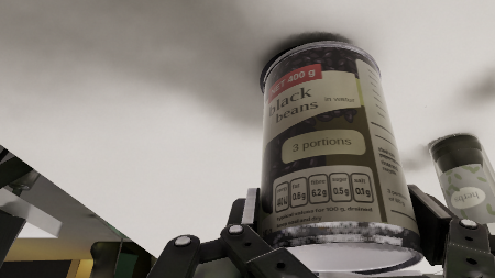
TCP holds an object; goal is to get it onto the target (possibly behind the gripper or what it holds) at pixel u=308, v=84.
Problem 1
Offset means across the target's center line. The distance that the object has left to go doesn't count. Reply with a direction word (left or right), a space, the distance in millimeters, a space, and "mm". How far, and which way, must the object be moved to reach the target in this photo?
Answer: left 7.5 mm
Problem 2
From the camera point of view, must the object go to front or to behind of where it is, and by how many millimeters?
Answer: To behind, 5.3 mm
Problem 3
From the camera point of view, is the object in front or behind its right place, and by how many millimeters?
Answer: In front, 5.3 mm
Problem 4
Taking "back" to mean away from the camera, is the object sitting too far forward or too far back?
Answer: too far forward
